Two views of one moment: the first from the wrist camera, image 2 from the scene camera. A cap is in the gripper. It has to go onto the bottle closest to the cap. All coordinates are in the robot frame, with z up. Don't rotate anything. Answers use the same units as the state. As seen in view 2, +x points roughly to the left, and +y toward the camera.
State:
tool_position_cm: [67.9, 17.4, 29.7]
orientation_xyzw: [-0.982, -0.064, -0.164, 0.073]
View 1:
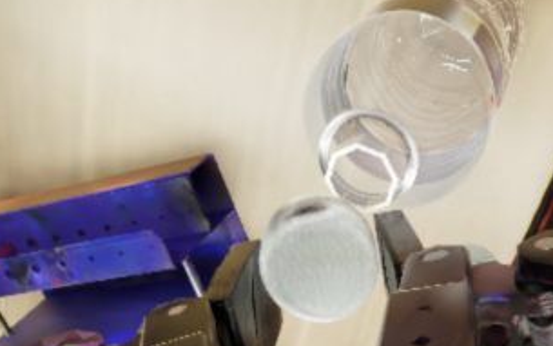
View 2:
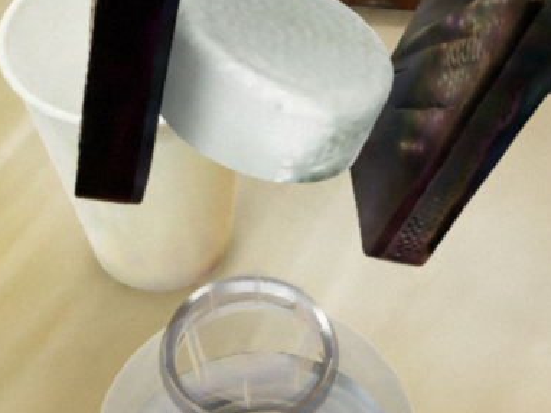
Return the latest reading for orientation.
[-0.982, -0.064, -0.164, 0.073]

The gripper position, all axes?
[67.9, 17.4, 29.7]
